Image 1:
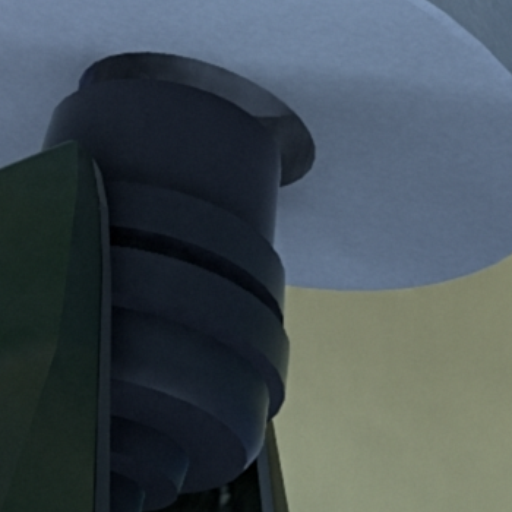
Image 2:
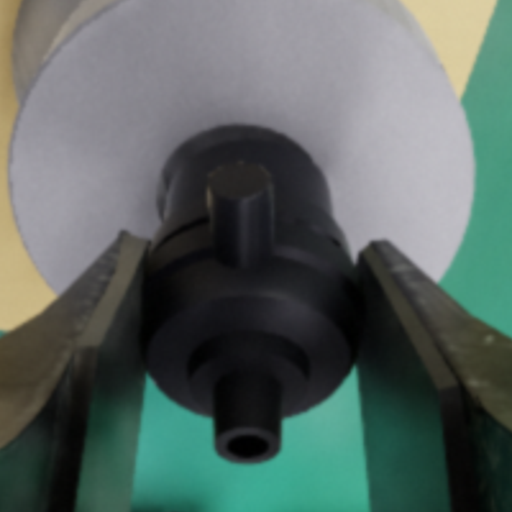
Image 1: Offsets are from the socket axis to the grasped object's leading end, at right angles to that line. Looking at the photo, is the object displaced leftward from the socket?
Yes
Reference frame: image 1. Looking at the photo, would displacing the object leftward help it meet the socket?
No
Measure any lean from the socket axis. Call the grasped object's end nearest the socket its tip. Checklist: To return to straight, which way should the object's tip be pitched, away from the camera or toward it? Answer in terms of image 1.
The tip should be pitched 6.7° toward the camera.
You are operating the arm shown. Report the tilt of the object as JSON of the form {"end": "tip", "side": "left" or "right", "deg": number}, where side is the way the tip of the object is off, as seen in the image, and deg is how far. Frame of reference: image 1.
{"end": "tip", "side": "left", "deg": 7.1}
